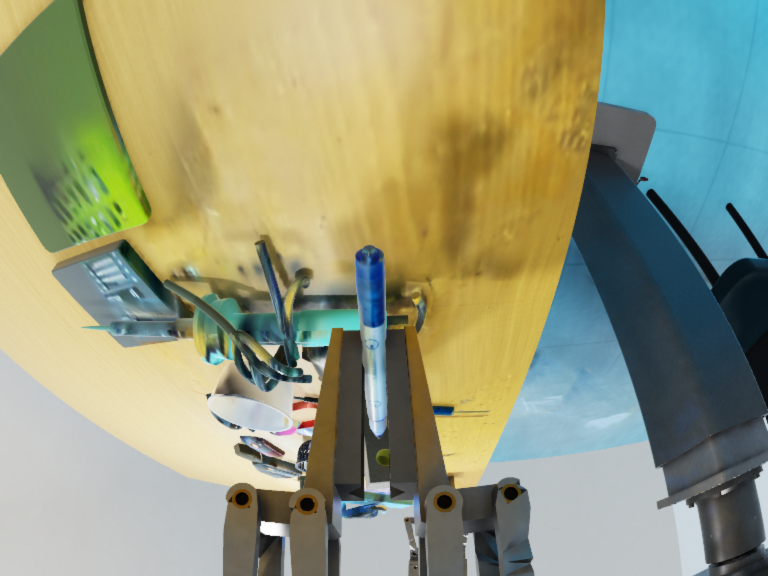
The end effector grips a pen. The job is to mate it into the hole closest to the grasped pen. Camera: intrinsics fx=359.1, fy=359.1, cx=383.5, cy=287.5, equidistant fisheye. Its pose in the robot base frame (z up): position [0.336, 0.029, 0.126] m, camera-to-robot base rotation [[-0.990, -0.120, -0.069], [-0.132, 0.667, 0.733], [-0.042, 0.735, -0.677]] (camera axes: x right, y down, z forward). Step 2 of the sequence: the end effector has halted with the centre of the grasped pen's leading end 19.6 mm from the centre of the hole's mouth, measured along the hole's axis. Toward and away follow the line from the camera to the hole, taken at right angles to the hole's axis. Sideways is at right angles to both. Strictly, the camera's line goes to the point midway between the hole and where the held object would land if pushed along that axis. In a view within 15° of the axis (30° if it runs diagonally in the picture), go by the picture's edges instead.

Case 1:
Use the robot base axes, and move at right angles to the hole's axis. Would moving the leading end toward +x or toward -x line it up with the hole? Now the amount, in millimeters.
6.4 mm -x
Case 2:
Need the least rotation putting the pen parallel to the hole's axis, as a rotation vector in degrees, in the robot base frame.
[-8, 0, -9]
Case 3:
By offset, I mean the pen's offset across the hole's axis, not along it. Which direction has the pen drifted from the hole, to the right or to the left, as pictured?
It has drifted to the left.
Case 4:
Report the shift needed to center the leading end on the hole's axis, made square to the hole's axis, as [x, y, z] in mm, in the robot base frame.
[-6.4, 0.0, 5.8]
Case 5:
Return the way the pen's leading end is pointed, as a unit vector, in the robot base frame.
[-0.15, 0.98, 0.14]
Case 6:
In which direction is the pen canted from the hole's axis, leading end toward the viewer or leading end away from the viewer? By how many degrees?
4.5 degrees toward
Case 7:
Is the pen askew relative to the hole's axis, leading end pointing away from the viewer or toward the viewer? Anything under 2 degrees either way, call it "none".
toward
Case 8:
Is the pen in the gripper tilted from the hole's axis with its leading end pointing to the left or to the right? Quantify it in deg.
10.8 degrees right
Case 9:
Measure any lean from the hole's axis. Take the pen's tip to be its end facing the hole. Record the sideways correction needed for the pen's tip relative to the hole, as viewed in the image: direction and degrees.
Left, 10.8°
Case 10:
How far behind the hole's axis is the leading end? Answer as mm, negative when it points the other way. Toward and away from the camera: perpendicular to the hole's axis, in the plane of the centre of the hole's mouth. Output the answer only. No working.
3.2
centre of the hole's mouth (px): [385, 457]
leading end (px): [379, 438]
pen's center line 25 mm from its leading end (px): [377, 416]
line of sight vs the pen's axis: 26.6 degrees
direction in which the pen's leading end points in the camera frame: [0.01, 0.77, 0.64]
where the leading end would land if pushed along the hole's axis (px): [375, 448]
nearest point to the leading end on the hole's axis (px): [389, 448]
